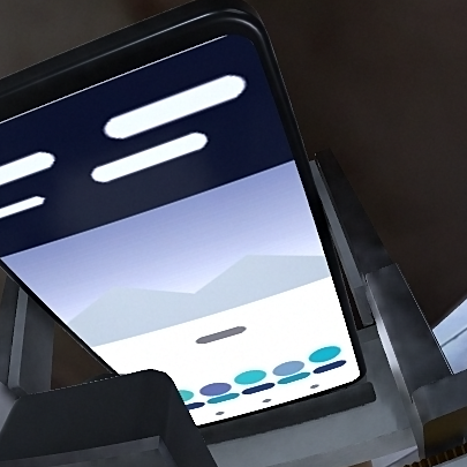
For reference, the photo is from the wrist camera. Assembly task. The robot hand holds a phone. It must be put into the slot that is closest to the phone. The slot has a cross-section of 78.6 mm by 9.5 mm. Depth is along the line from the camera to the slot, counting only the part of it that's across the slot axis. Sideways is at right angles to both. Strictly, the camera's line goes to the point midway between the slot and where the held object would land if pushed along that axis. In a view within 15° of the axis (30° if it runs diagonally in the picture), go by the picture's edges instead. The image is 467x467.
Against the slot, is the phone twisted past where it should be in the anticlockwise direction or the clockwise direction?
anticlockwise
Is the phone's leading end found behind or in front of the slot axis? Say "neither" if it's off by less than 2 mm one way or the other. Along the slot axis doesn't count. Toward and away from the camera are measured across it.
Behind
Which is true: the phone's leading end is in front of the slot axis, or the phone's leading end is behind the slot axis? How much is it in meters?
0.0066 m behind
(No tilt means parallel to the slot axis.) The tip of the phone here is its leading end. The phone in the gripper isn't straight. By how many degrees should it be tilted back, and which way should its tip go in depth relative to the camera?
3°, tip toward the camera
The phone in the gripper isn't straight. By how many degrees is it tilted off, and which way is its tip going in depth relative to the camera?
3°, tip away from the camera
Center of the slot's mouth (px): (276, 419)
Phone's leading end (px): (271, 401)
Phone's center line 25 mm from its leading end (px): (255, 379)
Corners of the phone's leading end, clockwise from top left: (187, 414), (353, 366), (359, 383), (190, 432)
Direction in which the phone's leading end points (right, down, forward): [0.36, 0.72, 0.60]
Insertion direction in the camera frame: [0.36, 0.75, 0.55]
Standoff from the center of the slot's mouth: 0.0026 m
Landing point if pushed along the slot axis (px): (273, 404)
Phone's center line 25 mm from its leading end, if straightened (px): (255, 375)
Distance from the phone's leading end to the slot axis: 0.0070 m
